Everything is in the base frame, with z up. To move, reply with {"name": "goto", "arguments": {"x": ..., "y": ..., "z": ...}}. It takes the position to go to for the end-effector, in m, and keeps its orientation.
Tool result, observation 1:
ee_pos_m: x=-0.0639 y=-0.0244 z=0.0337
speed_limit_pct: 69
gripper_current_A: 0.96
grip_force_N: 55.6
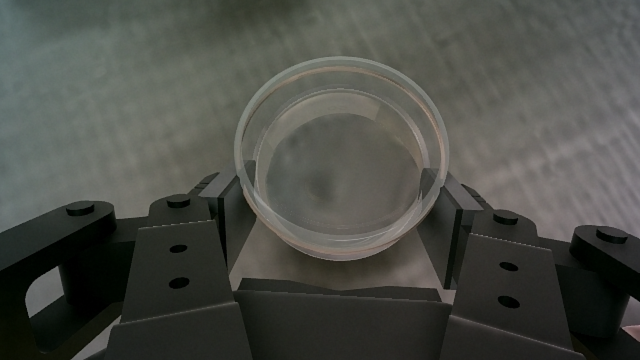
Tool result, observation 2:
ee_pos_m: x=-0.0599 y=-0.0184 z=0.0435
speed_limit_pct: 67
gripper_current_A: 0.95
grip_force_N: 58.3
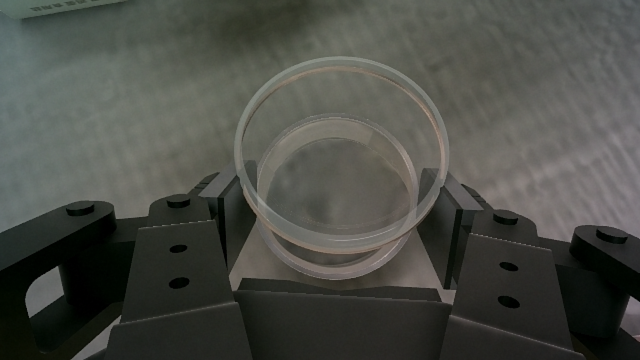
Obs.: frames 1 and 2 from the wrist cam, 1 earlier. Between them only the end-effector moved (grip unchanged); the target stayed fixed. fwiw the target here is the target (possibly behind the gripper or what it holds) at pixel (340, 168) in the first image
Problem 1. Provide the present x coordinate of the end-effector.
-0.0599 m
